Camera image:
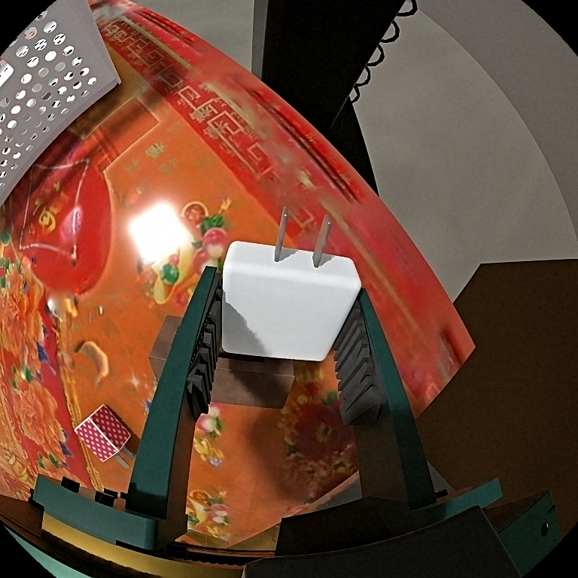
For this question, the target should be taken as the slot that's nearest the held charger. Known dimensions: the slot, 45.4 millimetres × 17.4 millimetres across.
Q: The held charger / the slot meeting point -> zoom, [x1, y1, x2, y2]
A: [100, 130, 460, 490]
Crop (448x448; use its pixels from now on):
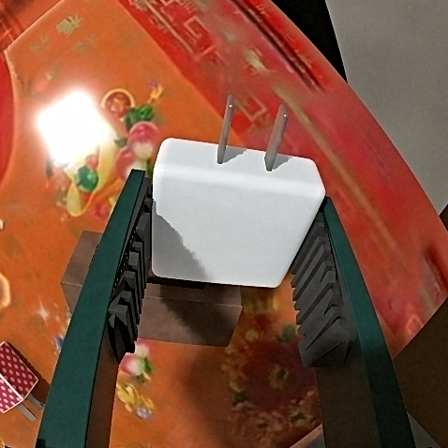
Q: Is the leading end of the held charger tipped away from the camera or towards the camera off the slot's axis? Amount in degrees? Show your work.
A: Leading end at (216,267)
50 mm back along its center line: (247,146)
If it were straight, that would be at (245,138)
The difference has a component of 7.3 px towards the camera
At about 1.73 px/mm, that's 7.3 / 1.73 = 4.2 mm
Its tail end leans asin(4.2 / 50) = 5° that way, so its leading end points away from the camera
Final answer: Away, 5 degrees
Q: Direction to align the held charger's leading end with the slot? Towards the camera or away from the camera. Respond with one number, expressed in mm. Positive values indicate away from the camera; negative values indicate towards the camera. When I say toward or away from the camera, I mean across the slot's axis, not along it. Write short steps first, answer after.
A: Leading end at (216,267), slot at (150,264)
Gap along the axis ≈ 8.2 mm
Pushed straight in, it lands at (213,281)
Its miss has a component of 9.6 px towards the camera
Scale that way ≈ 2.03 px/mm
Offset = 9.6 / 2.03 = 4.7 mm
Final answer: 4.7
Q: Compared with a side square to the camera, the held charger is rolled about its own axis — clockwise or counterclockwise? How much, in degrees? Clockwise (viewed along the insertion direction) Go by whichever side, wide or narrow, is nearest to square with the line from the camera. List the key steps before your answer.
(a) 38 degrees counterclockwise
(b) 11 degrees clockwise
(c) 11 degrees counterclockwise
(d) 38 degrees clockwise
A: Across its leading end, its midline runs from (155,260) to (275,272)
Square to the camera, that would run from (158,251) to (276,281)
So it's rolled about 11° counterclockwise
Final answer: c
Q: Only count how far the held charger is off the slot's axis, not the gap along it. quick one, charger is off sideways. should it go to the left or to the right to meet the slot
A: to the left
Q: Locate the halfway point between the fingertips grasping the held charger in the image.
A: (227,214)
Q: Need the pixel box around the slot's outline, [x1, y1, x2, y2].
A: [86, 240, 210, 290]
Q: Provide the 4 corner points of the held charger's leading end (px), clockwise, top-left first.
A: (158,243), (273,256), (278,290), (152,278)
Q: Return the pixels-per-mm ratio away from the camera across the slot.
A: 2.0
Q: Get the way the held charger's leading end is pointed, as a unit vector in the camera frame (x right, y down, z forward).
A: [-0.19, 0.75, 0.64]
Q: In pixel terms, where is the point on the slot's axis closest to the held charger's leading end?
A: (150,249)
